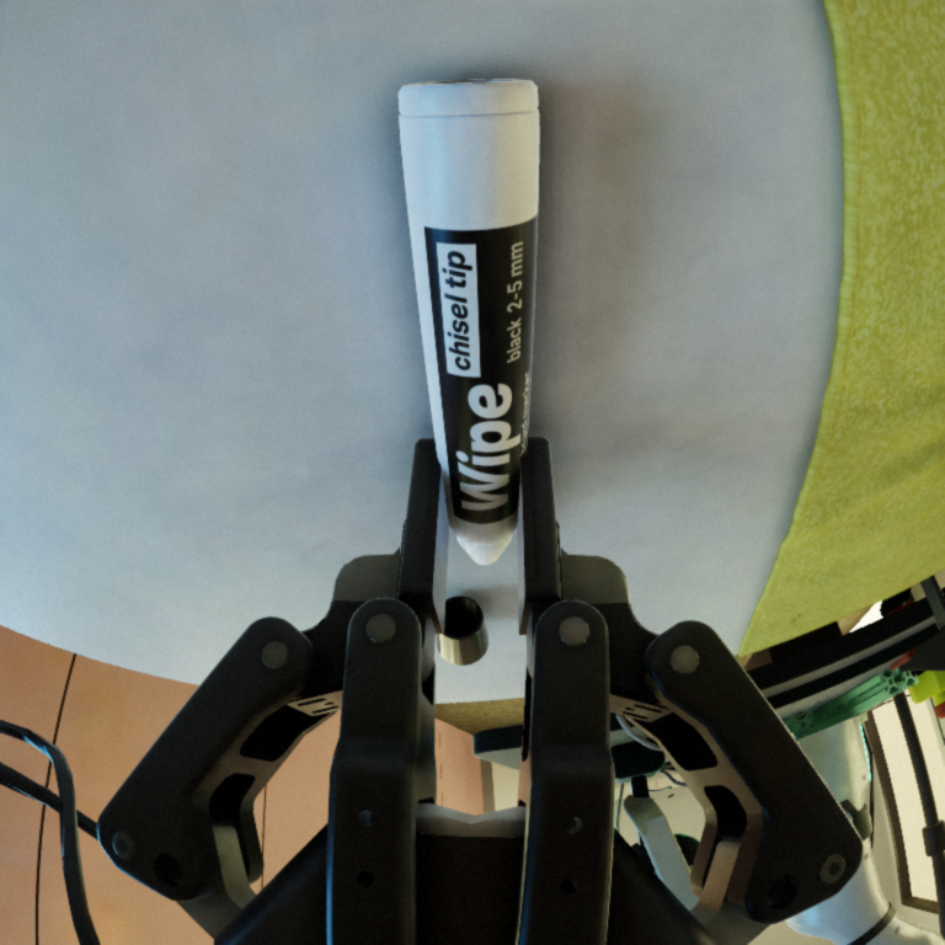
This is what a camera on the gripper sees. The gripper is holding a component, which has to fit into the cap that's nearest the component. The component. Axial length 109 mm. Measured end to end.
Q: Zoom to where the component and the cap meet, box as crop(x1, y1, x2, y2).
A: crop(370, 420, 620, 670)
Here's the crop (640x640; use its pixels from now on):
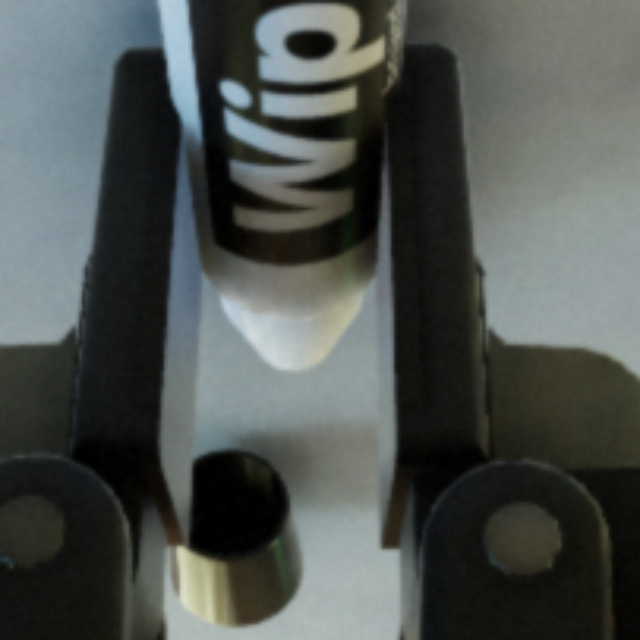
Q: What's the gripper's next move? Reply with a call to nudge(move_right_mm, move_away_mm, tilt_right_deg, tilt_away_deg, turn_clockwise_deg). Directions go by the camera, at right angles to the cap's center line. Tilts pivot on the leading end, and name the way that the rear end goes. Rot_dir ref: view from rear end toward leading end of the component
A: nudge(-9.0, -1.3, 0, 0, 0)
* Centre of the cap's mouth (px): (228, 503)
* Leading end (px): (293, 338)
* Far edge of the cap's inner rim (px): (225, 454)
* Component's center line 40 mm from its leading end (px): (285, 74)
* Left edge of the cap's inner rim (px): (171, 506)
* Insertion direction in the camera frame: [0.03, 0.67, 0.74]
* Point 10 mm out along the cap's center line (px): (223, 469)
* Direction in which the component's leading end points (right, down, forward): [0.04, 0.66, 0.75]
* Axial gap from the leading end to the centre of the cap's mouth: 37 mm
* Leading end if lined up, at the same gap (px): (209, 354)
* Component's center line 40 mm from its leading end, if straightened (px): (288, 72)
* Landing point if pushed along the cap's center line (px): (296, 489)
